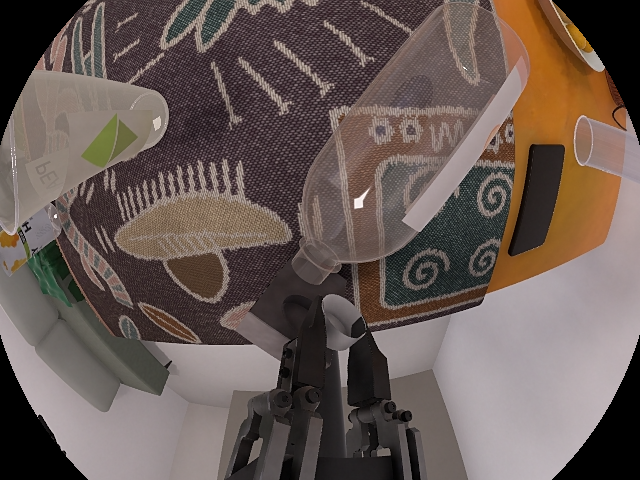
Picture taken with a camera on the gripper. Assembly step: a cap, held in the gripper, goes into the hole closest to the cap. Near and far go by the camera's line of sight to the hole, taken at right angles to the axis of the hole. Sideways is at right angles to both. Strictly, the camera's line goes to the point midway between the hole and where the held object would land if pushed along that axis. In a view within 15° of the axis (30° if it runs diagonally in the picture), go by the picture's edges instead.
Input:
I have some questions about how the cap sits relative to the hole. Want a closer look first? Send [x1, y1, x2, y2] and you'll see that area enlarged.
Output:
[250, 270, 380, 400]
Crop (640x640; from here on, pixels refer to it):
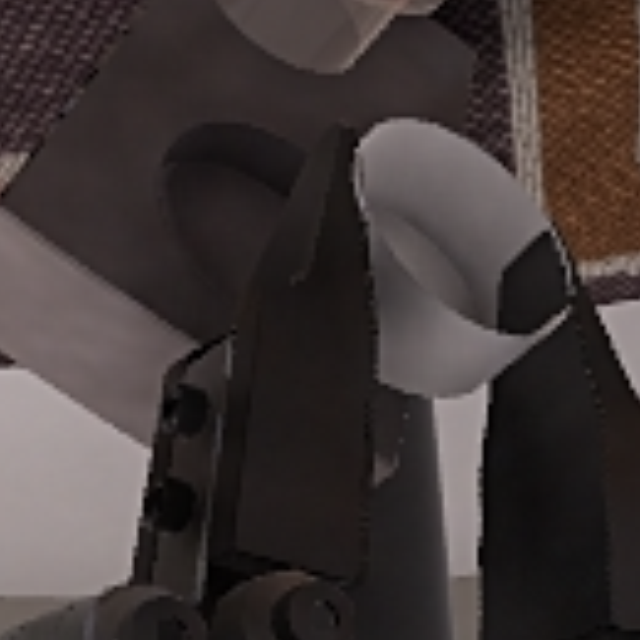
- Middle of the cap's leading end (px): [392, 294]
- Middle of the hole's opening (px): [277, 226]
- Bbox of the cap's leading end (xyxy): [283, 192, 491, 404]
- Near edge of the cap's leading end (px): [336, 356]
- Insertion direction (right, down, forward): [-0.57, 0.73, 0.37]
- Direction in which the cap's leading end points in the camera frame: [-0.57, 0.73, 0.36]
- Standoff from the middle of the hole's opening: 7.0 mm
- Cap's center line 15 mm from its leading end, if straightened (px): [466, 226]
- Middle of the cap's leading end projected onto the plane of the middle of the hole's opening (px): [359, 322]
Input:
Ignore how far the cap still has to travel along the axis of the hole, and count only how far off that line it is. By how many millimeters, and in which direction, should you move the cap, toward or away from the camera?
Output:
2.1 mm away from the camera
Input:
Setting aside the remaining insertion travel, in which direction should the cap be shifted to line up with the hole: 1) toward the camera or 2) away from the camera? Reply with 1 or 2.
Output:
2
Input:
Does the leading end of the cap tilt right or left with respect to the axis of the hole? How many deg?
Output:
0 degrees
